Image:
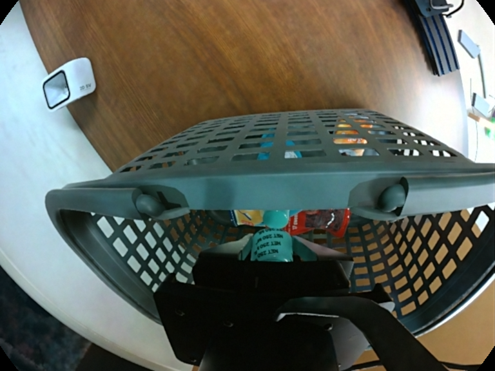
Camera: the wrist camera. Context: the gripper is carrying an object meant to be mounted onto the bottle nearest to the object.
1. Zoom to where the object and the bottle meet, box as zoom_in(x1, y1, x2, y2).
zoom_in(220, 180, 320, 280)
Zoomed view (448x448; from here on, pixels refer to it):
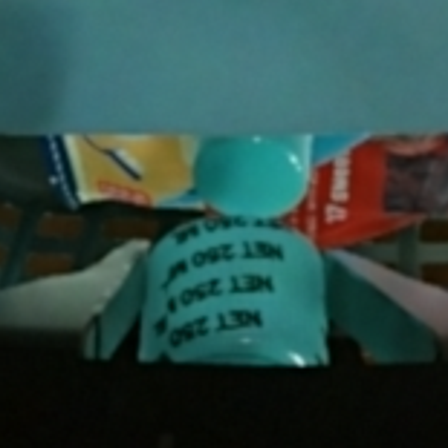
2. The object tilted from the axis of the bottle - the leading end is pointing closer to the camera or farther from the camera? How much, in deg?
farther, 1°
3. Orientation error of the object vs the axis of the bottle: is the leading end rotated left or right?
left
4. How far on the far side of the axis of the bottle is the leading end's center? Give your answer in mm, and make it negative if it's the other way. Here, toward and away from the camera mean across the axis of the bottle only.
+0.2
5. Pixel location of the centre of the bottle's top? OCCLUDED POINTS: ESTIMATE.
[248, 182]
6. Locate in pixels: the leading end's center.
[234, 271]
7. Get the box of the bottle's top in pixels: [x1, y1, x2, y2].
[191, 138, 307, 221]
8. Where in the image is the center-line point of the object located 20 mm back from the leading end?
[233, 357]
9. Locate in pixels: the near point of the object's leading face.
[242, 210]
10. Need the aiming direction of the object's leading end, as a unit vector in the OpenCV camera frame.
[0.09, -0.56, 0.82]
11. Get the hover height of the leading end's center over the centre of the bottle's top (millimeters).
24.1 mm
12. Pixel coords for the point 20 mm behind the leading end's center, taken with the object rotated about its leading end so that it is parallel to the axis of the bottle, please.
[222, 357]
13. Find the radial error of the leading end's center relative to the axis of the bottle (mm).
0.6 mm
